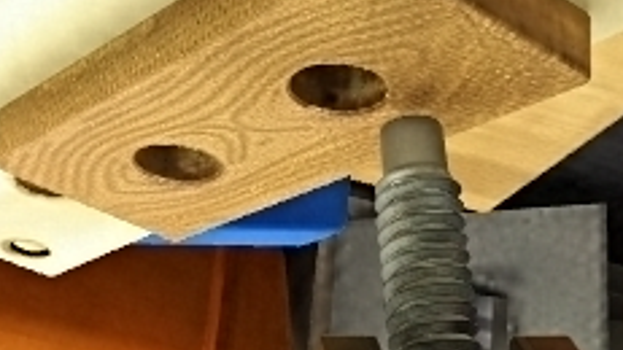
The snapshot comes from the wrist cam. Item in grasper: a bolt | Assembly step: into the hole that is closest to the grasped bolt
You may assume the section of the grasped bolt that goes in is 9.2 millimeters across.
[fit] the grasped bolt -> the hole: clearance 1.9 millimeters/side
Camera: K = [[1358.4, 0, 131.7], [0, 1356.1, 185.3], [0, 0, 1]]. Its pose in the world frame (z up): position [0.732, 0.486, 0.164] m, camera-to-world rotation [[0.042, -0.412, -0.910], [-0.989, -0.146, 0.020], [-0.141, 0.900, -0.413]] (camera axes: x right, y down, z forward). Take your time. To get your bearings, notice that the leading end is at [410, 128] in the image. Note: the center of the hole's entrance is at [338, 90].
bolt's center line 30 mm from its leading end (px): [433, 339]
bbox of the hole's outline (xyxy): [289, 65, 387, 113]
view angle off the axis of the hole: 61°
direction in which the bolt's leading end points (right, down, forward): [0.00, -0.89, 0.46]
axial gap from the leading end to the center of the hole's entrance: 4.4 mm
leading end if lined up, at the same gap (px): [335, 119]
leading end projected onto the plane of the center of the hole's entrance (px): [412, 99]

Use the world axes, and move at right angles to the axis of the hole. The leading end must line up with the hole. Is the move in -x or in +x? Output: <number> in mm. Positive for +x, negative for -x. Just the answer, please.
-0.5

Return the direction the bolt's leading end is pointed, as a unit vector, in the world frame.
[-0.05, 0.14, -0.99]

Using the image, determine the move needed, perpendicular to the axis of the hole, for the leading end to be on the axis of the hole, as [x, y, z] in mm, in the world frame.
[-0.5, 10.0, 0.0]
